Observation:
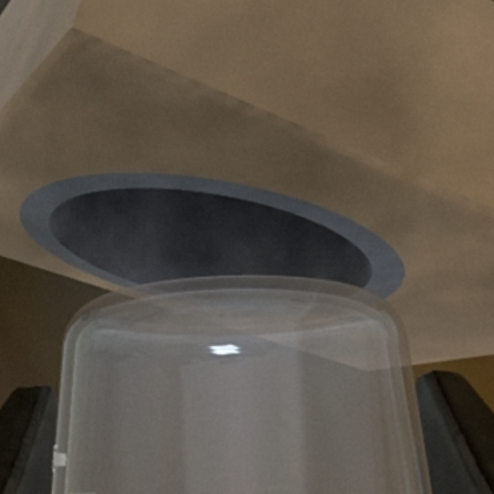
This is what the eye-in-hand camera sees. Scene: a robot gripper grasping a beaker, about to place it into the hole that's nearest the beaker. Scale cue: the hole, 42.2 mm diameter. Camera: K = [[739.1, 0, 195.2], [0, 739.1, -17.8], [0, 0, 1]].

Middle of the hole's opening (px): (206, 255)
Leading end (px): (231, 304)
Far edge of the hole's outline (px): (203, 299)
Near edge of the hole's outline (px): (211, 193)
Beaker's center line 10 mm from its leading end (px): (235, 395)
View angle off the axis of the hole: 72.5°
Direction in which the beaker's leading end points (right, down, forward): [-0.02, -0.83, 0.55]
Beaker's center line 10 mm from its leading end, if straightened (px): (221, 393)
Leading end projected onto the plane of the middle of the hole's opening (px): (237, 258)
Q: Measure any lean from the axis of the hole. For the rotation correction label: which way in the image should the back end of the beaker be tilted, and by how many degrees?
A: Left, 10.0°
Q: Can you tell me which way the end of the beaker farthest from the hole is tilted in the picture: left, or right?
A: Right
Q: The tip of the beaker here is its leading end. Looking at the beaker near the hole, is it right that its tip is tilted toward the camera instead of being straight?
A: Yes
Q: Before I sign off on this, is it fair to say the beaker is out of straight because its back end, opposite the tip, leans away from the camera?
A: Yes
